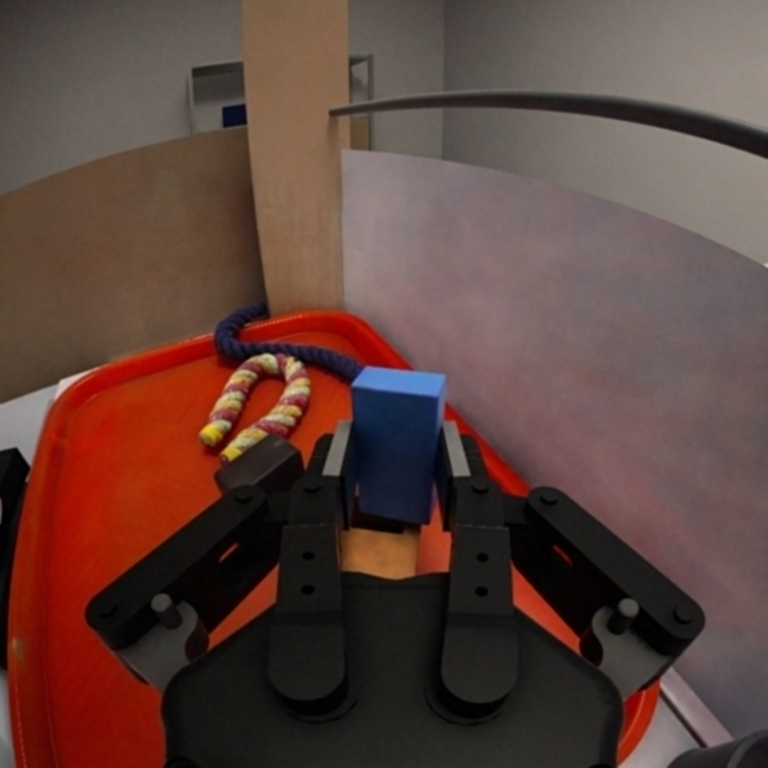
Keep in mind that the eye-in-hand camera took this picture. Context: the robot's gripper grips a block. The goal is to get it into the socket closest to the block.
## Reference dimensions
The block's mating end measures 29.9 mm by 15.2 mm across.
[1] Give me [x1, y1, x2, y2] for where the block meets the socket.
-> [280, 370, 500, 590]
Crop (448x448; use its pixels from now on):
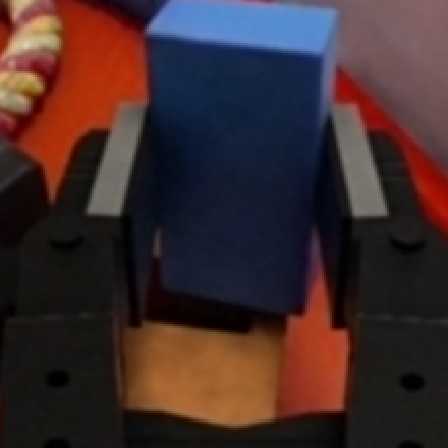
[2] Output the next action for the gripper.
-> Swing the block's rear end 8 degrees toward the viewer, pivoting on its lower end. Turn it 8 degrees anticlockwise, as seen from its rear end. Shift the block 12.6 mm to the left and 0.6 mm away from the viewer. Then slide it straight in.
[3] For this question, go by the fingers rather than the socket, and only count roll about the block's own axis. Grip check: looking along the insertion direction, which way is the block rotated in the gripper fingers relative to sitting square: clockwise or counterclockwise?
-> Clockwise
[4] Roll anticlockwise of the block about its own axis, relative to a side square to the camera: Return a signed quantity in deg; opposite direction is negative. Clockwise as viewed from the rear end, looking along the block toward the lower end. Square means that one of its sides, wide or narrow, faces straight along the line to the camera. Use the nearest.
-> -16
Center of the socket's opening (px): (181, 291)
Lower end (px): (242, 280)
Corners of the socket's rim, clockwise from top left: (118, 250), (261, 268), (251, 334), (99, 313)
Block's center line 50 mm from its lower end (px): (240, 72)
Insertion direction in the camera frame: [0.00, 0.80, 0.60]
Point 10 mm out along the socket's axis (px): (180, 263)
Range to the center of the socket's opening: 17.3 cm
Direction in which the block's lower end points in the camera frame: [0.03, 0.88, 0.47]
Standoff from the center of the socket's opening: 4.9 mm
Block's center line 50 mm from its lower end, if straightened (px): (248, 98)
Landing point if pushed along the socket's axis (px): (241, 293)
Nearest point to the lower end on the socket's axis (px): (180, 278)
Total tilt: 8 degrees
